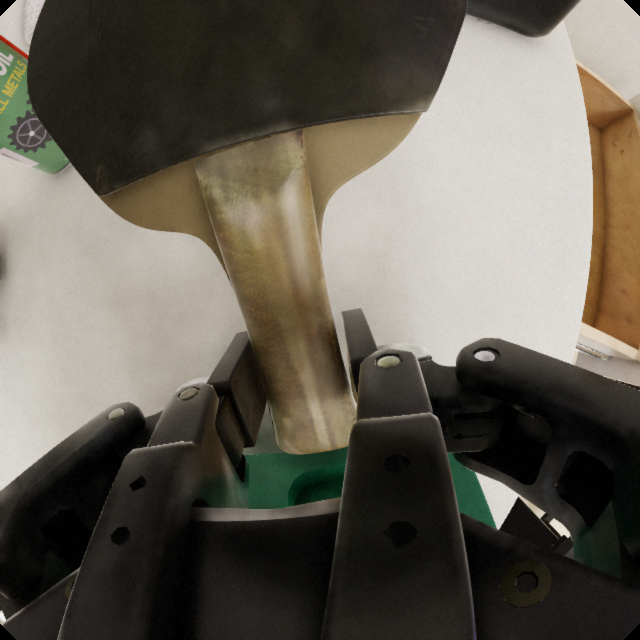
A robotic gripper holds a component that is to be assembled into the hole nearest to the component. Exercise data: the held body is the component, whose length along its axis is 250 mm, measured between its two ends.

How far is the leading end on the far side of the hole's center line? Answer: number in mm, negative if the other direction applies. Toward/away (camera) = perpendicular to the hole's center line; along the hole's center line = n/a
20.0
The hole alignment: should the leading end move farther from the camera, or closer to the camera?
Closer
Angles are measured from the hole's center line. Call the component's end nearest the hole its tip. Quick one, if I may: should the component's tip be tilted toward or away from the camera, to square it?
Away
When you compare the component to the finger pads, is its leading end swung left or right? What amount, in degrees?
Left, 1°
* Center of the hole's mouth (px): [333, 493]
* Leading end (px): [319, 434]
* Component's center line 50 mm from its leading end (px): [288, 313]
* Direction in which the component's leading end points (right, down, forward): [0.18, 0.90, 0.40]
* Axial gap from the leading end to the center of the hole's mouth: 12.9 mm
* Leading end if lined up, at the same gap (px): [329, 478]
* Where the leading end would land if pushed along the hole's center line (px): [323, 451]
